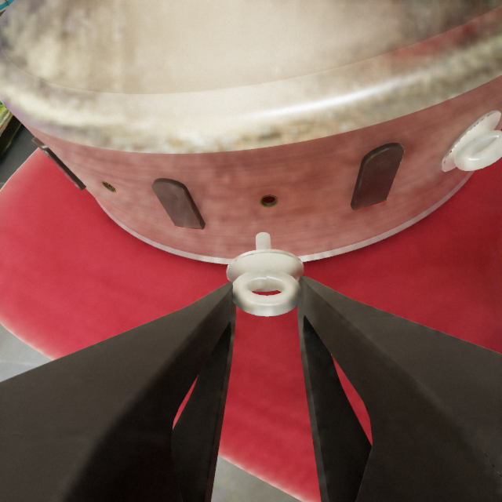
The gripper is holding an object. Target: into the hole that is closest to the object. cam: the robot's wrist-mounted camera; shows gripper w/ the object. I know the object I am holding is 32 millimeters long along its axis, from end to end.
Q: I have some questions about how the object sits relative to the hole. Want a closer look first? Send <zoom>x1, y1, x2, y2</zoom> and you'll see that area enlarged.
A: <zoom>150, 160, 340, 350</zoom>
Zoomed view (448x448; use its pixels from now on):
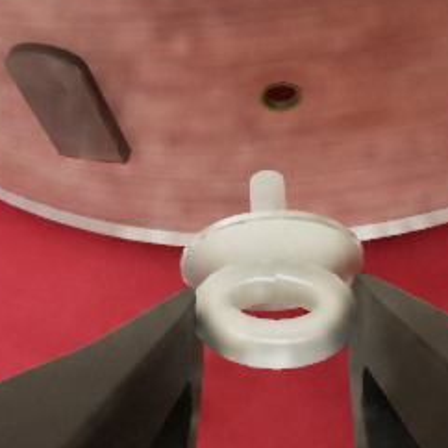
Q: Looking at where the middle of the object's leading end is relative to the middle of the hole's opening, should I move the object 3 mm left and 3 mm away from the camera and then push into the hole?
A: Not yet. That move goes the wrong way. Tilt the object's rear end 5° away from the camera, pivoting on its leading end. Move the object 3 mm right and 3 mm away from the camera. Then guide it straight in.
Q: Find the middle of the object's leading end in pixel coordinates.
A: (266, 180)
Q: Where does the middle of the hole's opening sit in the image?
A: (280, 98)
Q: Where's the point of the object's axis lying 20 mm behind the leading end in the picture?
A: (273, 290)
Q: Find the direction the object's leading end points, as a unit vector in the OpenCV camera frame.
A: [-0.02, -0.82, 0.57]
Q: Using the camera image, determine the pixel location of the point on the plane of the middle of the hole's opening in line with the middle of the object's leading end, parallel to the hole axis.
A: (264, 89)
